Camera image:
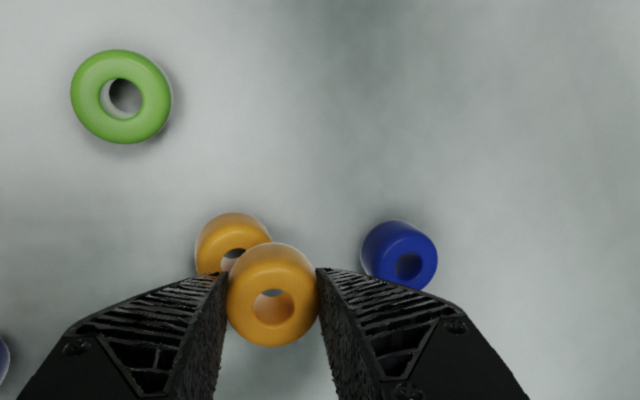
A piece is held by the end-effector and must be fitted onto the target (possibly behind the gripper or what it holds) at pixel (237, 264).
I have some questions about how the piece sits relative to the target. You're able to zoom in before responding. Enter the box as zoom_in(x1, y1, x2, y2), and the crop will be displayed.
zoom_in(110, 160, 340, 390)
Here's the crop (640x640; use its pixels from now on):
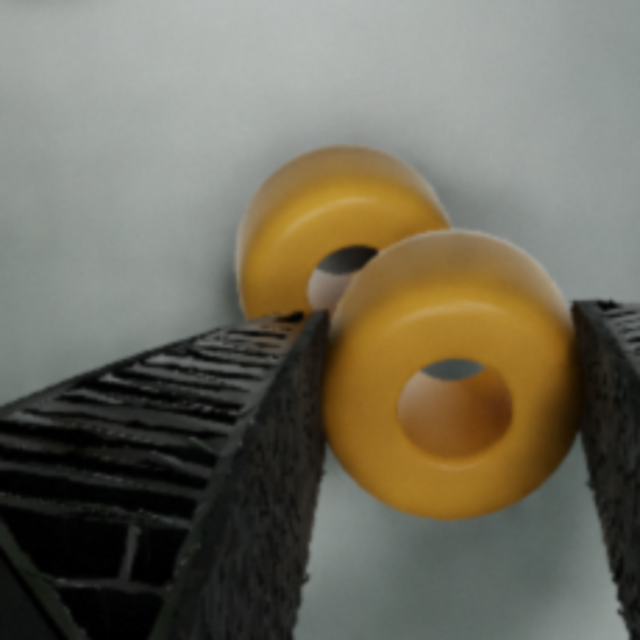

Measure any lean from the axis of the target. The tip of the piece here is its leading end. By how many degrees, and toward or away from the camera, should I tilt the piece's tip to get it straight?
4 degrees, toward the camera.

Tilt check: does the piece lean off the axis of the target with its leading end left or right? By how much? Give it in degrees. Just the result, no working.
8° right

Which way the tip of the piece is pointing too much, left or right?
It points too much to the right.

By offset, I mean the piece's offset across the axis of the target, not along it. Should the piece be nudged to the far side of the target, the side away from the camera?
No

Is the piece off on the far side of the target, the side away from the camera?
Yes

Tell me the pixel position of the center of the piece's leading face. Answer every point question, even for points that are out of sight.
(451, 333)

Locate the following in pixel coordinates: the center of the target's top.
(355, 291)

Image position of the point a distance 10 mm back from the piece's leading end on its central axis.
(453, 372)

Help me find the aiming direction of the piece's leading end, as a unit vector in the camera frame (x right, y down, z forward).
[-0.12, -0.26, 0.96]

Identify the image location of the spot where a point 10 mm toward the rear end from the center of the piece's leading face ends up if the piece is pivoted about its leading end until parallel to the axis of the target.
(467, 373)

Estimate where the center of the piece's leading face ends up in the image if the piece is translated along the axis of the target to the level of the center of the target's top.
(435, 291)
